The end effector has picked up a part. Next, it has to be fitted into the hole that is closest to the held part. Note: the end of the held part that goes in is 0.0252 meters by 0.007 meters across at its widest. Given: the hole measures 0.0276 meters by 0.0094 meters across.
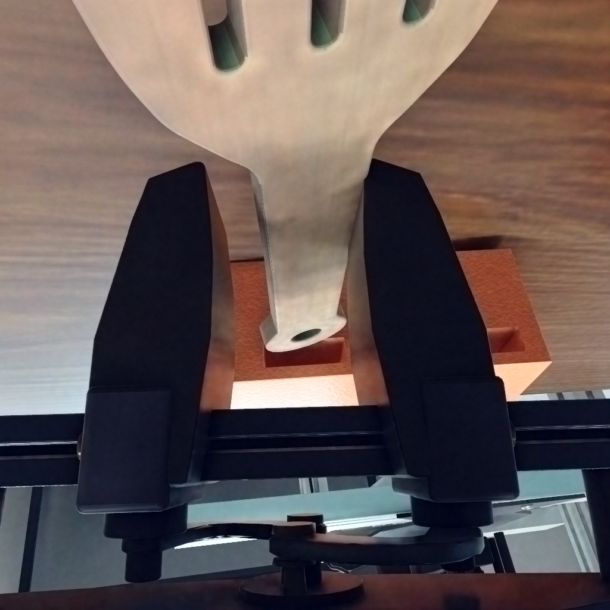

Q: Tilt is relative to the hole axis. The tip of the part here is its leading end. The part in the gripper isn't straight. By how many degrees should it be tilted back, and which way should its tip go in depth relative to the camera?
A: 12°, tip toward the camera
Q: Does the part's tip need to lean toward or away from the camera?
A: It needs to lean toward the camera.
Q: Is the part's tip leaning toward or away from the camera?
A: It's leaning away from the camera.
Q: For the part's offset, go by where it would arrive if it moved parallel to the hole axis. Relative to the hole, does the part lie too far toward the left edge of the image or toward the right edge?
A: It lies too far toward the left edge.
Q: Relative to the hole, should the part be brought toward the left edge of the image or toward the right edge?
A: It should be brought toward the right edge.
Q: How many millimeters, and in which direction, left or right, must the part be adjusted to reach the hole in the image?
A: 0.9 mm, right
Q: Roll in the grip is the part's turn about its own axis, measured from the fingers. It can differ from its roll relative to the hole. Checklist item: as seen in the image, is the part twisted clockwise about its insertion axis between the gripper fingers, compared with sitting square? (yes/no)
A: No
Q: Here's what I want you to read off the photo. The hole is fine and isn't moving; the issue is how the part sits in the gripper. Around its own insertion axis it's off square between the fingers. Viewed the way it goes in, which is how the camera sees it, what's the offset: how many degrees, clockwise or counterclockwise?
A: 17 degrees counterclockwise
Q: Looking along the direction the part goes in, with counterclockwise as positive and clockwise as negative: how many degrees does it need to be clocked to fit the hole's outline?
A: -14°
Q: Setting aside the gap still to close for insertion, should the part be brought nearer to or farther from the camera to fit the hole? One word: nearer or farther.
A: nearer
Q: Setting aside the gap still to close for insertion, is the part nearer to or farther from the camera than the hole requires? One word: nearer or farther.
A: farther
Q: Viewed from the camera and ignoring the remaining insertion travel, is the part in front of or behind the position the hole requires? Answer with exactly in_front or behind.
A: behind
